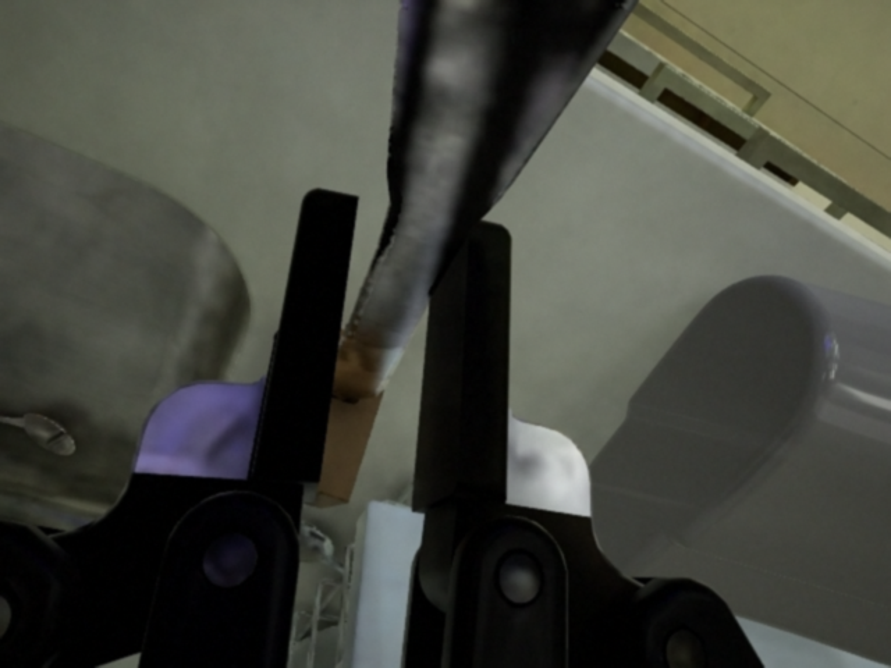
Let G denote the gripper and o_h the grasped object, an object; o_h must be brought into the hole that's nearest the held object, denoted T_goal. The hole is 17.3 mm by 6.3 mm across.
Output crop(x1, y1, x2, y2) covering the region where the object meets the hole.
crop(300, 300, 490, 490)
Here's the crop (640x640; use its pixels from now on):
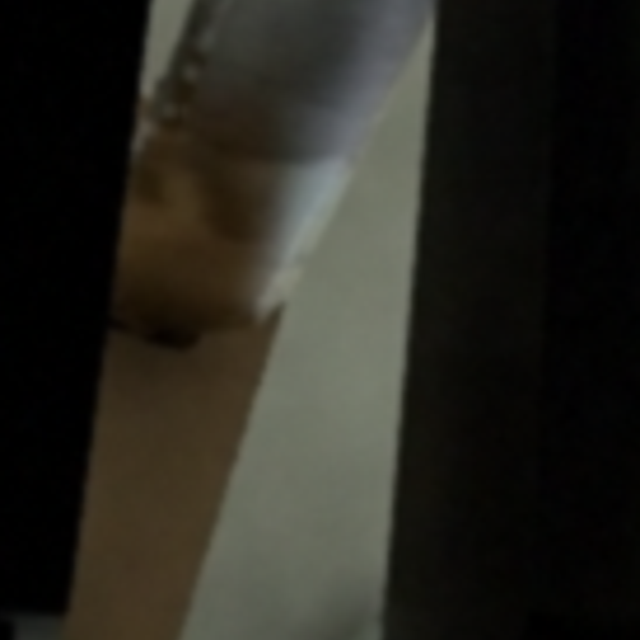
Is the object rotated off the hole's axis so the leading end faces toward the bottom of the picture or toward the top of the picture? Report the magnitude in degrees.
Up, 2 deg
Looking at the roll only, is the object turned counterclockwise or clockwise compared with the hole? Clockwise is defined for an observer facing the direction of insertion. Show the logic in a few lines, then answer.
Across its leading end, its midline runs from [129, 306] to [215, 323]
Matched to the hole, that would run from [131, 300] to [214, 328]
So it's rolled about 8° counterclockwise
So: Counterclockwise
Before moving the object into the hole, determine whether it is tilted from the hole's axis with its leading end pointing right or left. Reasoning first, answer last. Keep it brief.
Leading end at [172, 314]
50 mm back along its center line: [241, 155]
If it were straight, that would be at [377, 151]
The difference has a component of 131.6 px left
At about 14.1 px/mm, that's 131.6 / 14.1 = 9.3 mm
Its rear end leans asin(9.3 / 50) = 11° that way, so its leading end points right
So: Right
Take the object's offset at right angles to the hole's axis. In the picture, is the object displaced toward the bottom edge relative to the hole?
Yes
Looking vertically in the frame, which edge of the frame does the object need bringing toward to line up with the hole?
The top edge
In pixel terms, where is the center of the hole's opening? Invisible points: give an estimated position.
[116, 293]
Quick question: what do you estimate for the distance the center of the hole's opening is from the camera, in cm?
17.7 cm
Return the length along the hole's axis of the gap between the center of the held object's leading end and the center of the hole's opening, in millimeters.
1.1 mm
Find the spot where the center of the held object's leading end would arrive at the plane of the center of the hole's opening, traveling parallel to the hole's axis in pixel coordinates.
[169, 317]
